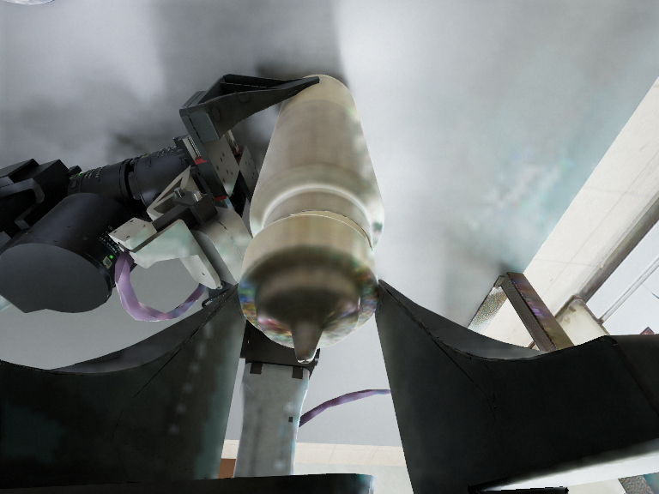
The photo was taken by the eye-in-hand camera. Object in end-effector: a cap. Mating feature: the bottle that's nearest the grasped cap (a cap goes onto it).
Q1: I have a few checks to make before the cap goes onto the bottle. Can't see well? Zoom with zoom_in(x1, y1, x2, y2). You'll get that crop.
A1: zoom_in(170, 130, 420, 380)
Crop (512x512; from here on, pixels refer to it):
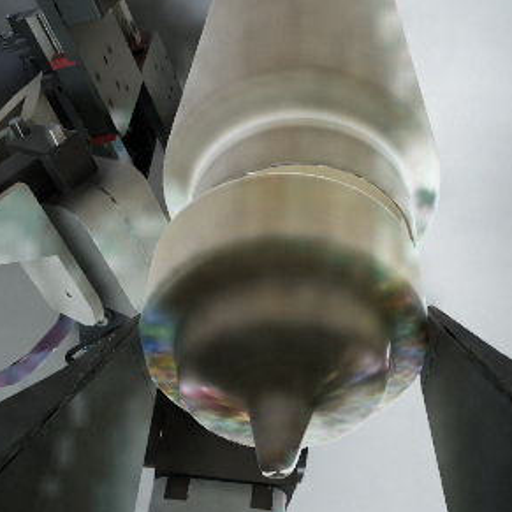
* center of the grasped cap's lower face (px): (286, 281)
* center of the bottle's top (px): (301, 259)
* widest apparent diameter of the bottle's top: 233 px
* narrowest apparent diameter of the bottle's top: 179 px
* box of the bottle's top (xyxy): [185, 160, 417, 340]
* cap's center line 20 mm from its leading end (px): (285, 349)
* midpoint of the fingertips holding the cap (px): (285, 303)
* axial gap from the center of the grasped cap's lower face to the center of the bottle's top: 4.7 mm
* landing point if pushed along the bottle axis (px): (287, 268)
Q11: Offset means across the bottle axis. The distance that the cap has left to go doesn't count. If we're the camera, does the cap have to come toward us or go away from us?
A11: toward us
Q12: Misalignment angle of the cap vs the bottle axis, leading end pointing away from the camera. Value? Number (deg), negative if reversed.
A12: 0
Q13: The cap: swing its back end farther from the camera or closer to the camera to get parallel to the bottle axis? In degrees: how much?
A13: 0°
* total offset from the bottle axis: 4.2 mm
